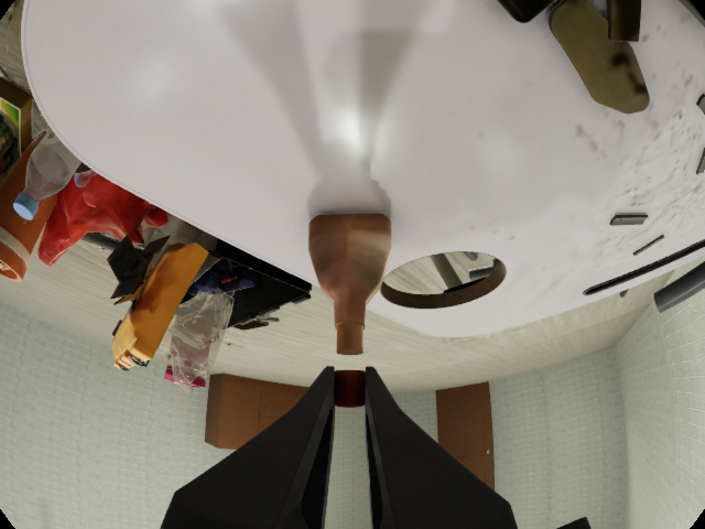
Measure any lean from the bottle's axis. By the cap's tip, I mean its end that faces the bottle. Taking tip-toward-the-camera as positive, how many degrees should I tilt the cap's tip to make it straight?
-12 degrees
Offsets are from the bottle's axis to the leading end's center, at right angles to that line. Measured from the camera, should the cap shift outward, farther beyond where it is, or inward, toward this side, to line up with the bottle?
Inward
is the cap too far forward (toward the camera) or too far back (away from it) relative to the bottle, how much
too far back, 9.8 mm
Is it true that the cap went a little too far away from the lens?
Yes
